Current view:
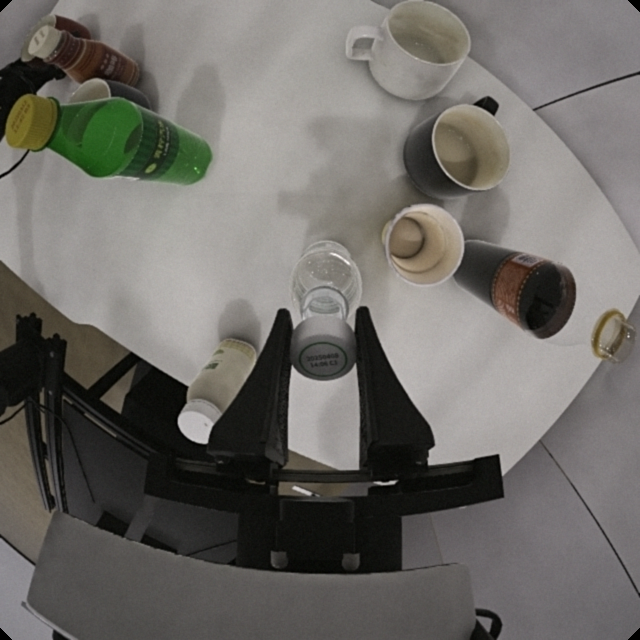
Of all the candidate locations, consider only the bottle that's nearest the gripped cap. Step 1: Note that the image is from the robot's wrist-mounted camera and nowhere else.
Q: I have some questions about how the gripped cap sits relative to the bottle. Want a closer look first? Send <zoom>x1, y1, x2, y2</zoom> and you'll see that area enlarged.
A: <zoom>240, 270, 370, 400</zoom>
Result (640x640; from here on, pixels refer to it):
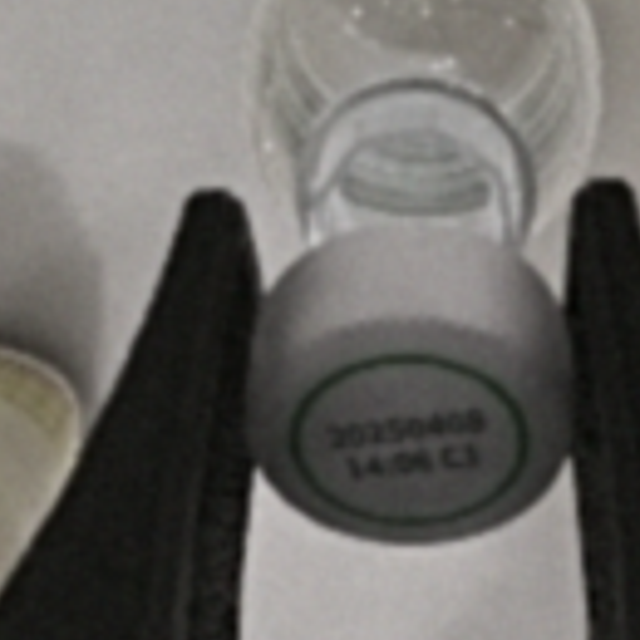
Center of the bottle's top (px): (414, 228)
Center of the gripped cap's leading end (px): (411, 344)
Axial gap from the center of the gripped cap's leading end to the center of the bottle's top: 34.2 mm
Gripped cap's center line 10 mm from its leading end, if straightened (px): (410, 387)
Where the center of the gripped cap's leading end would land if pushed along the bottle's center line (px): (415, 229)

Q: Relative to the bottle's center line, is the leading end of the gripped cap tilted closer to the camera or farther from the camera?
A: Closer

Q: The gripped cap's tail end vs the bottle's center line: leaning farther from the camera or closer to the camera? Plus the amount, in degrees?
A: 17° farther
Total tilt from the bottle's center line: 17°
